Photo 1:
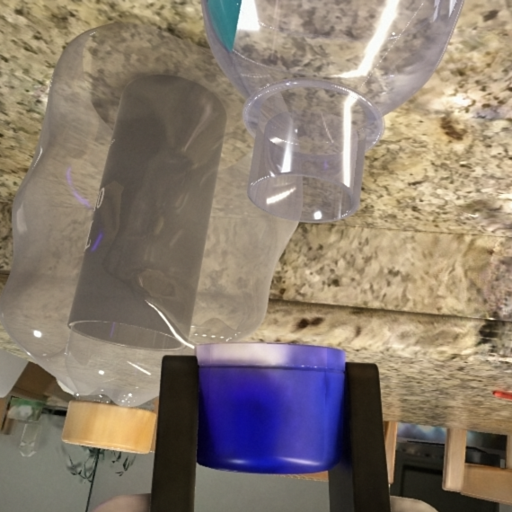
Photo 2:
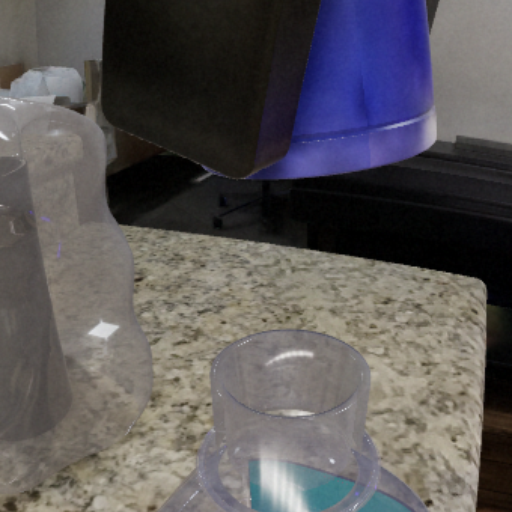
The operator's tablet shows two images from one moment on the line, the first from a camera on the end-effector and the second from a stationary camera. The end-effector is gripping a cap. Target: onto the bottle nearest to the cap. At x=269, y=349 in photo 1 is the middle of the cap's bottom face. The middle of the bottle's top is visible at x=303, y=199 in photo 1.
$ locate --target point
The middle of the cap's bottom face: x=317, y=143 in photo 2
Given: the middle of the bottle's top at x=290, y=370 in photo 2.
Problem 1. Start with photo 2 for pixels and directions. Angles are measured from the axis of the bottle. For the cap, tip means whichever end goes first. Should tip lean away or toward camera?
toward
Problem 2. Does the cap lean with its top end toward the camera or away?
toward
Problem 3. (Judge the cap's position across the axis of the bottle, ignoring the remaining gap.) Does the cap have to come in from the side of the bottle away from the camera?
Yes
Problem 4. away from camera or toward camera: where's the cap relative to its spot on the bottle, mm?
away from camera, 1.9 mm
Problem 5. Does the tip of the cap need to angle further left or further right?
Further left
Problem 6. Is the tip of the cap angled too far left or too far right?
Too far right
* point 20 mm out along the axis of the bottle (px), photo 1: x=292, y=283
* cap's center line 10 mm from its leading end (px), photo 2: x=308, y=68
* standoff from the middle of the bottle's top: 35.0 mm
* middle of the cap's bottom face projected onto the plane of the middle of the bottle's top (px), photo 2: x=307, y=364
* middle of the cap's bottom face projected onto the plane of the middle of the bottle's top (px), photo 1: x=290, y=194
